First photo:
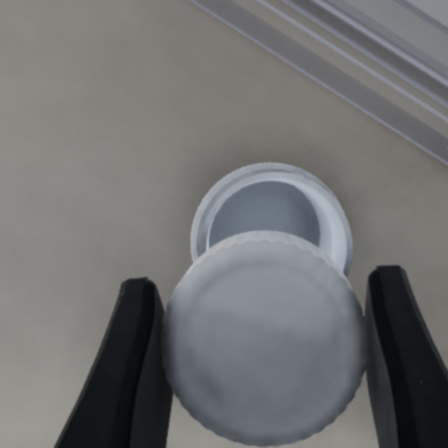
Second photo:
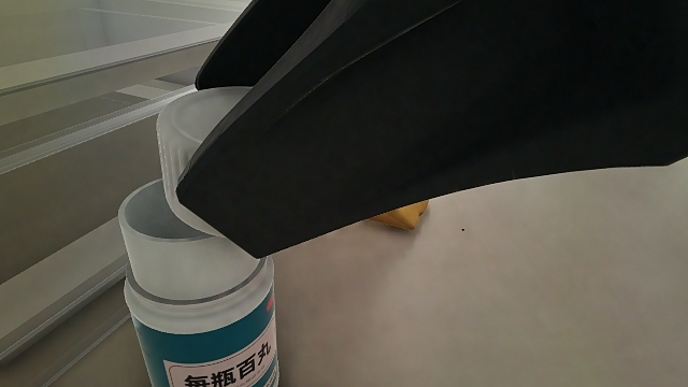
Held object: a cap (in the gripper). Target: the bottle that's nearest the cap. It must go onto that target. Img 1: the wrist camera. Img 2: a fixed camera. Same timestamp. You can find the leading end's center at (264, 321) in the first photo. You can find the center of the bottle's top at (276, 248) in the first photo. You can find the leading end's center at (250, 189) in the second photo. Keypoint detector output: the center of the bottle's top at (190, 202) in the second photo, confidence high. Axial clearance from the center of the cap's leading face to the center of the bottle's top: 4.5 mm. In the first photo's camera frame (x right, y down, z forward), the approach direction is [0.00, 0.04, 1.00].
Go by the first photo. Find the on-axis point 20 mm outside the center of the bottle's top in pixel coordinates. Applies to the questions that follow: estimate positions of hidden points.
(284, 255)
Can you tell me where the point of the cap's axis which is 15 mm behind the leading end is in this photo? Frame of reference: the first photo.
(263, 341)
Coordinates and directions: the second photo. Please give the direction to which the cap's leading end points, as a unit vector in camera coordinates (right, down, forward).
[-0.13, 0.82, 0.55]
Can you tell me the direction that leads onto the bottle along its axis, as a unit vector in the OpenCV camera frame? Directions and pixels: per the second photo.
[-0.05, 0.86, 0.51]
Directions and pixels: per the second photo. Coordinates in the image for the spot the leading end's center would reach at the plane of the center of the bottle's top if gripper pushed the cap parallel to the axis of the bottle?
(251, 205)
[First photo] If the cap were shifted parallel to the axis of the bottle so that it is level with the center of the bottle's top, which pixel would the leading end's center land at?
(263, 317)
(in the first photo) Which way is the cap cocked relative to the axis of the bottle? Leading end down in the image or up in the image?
Up
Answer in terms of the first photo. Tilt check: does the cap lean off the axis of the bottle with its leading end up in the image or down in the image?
Up
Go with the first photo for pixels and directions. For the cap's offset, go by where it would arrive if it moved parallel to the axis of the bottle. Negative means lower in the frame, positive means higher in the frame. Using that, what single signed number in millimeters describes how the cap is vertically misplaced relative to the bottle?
-14 mm
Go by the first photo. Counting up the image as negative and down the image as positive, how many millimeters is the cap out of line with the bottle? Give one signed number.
+14 mm
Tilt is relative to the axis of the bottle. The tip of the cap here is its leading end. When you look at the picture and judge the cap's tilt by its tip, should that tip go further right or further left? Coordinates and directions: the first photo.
The tip should go further left.
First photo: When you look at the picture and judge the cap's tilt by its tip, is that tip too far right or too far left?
The tip is too far right.
